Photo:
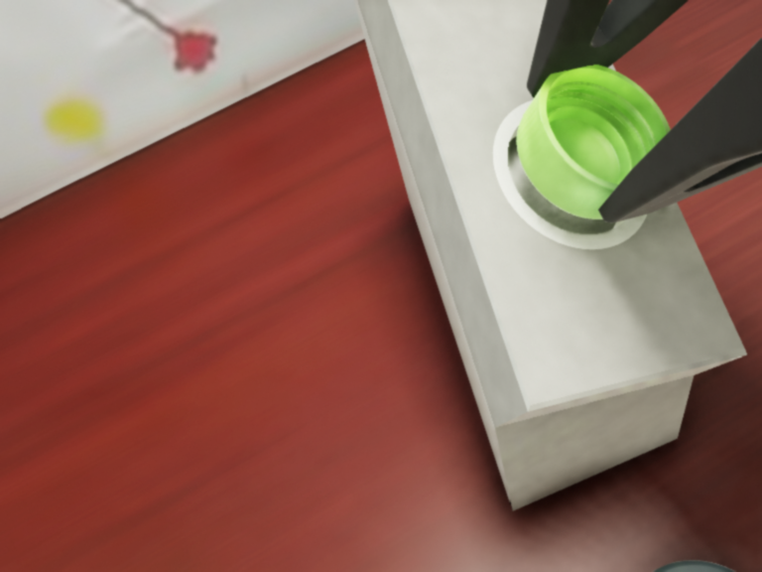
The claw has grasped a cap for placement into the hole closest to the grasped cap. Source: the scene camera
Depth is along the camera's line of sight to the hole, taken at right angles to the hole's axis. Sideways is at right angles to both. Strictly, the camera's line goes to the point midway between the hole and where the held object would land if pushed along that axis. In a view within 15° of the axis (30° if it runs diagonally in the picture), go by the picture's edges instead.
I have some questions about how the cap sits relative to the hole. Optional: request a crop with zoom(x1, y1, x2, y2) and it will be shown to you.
zoom(440, 70, 700, 330)
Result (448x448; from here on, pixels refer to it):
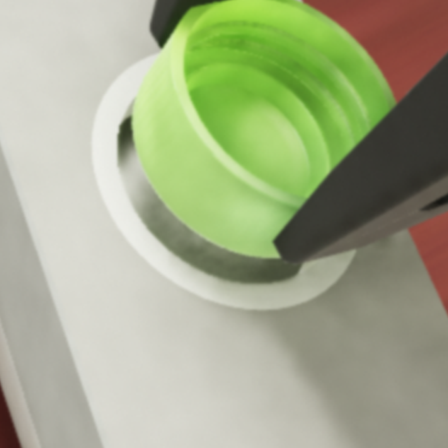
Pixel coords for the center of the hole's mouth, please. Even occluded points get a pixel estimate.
(229, 172)
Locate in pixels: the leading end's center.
(234, 156)
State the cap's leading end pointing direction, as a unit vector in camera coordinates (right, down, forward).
[-0.25, 0.39, 0.88]
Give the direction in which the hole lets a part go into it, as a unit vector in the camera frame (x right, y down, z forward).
[-0.19, 0.37, 0.91]
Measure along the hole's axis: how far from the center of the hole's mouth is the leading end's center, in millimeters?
4.4 mm
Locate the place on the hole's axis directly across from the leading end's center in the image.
(245, 154)
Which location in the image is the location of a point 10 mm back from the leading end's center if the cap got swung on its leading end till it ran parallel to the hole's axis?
(273, 110)
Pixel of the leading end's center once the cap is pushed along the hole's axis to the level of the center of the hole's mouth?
(218, 175)
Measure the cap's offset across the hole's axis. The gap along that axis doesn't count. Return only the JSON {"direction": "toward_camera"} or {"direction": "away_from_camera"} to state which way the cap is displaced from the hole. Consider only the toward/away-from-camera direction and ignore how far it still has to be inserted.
{"direction": "toward_camera"}
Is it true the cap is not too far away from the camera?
Yes
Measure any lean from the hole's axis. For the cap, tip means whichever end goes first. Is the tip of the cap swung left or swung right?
It's swung left.
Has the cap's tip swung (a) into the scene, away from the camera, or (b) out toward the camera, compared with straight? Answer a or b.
b
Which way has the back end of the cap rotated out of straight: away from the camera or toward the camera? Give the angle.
Away from the camera, 4°
